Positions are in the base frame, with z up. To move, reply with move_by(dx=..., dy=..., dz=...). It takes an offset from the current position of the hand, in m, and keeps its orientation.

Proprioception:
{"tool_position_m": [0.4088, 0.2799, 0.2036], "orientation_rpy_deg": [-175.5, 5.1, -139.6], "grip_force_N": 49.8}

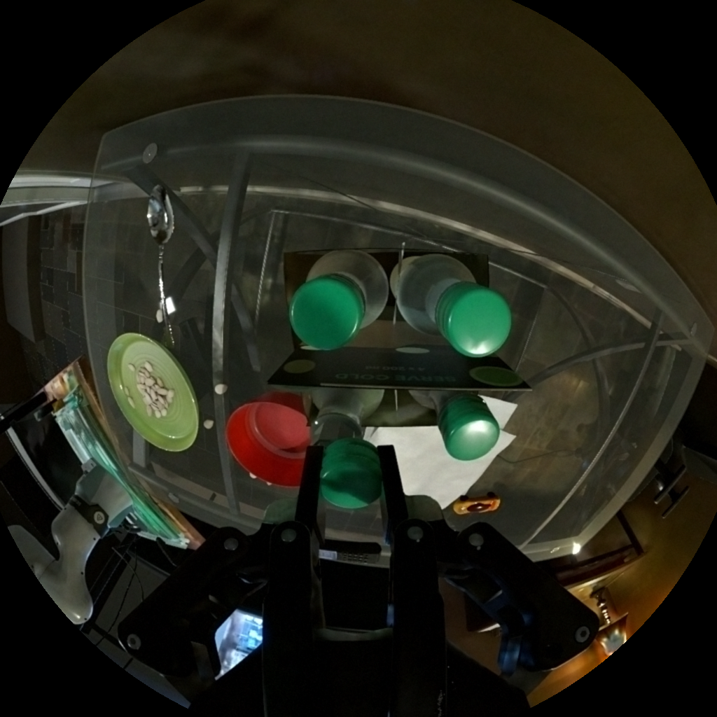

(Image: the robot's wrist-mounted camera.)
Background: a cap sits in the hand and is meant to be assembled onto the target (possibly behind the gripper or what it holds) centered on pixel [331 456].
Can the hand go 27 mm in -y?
move_by(dx=0.0000, dy=-0.0270, dz=0.0000)

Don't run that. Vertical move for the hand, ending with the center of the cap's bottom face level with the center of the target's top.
move_by(dx=0.0000, dy=0.0000, dz=-0.0044)
